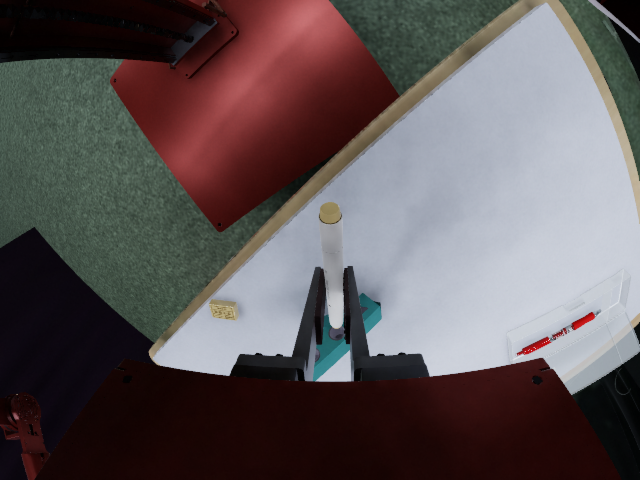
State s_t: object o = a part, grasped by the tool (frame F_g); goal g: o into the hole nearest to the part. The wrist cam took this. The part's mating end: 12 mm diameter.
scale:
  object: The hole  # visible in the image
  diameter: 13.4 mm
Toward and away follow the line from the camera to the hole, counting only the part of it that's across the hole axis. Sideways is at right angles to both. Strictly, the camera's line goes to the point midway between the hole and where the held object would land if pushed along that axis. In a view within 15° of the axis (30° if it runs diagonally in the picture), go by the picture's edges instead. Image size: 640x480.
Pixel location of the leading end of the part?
(336, 324)
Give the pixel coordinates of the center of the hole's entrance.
(336, 332)
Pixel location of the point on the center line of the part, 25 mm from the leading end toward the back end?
(335, 312)
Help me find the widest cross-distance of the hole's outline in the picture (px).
15
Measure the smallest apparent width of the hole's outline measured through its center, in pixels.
13
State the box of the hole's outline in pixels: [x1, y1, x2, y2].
[329, 325, 344, 339]
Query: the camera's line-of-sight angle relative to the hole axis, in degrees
25
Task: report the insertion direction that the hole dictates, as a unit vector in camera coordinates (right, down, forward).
[0.23, 0.64, 0.74]
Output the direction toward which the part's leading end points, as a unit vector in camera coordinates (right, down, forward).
[0.07, 0.62, 0.79]
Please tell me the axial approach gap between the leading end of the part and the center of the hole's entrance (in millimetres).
11.4
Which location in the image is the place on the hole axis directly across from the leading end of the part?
(334, 327)
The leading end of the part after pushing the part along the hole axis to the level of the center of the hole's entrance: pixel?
(338, 329)
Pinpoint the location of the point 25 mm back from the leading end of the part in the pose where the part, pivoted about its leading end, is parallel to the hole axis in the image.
(330, 311)
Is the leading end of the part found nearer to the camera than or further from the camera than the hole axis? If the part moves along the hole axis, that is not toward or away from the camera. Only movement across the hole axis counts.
Further
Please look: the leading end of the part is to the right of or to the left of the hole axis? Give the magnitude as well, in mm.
3.1 mm right
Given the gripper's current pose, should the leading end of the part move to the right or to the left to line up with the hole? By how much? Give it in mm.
3.1 mm left
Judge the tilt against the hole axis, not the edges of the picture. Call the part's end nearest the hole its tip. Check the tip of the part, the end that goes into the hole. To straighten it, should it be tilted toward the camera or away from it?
Toward the camera
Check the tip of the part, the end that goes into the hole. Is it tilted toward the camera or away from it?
Away from it
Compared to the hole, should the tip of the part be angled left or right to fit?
Right.
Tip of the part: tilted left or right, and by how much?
Left by 8°
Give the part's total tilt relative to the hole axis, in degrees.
10
